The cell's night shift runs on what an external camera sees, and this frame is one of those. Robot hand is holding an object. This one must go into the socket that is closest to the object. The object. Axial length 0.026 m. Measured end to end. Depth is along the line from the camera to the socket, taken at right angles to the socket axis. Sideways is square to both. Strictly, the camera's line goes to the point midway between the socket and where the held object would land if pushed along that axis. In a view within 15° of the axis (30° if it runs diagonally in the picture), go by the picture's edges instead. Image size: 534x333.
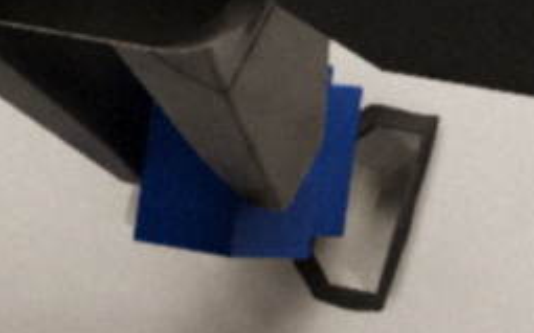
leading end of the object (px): x=321, y=156
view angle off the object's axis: 31°
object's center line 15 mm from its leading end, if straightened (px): x=255, y=116
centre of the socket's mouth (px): x=361, y=205
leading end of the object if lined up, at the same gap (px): x=339, y=192
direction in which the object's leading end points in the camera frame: [0.52, 0.06, 0.85]
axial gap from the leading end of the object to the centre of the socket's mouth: 5 mm
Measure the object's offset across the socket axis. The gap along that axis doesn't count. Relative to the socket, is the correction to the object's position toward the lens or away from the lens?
Toward the lens
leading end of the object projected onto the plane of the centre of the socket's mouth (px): x=342, y=169
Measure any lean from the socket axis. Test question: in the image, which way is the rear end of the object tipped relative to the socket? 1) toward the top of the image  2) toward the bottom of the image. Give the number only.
2
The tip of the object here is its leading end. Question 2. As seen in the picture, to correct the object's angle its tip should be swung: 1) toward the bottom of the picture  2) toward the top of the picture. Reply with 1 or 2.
1
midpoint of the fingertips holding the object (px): x=242, y=159
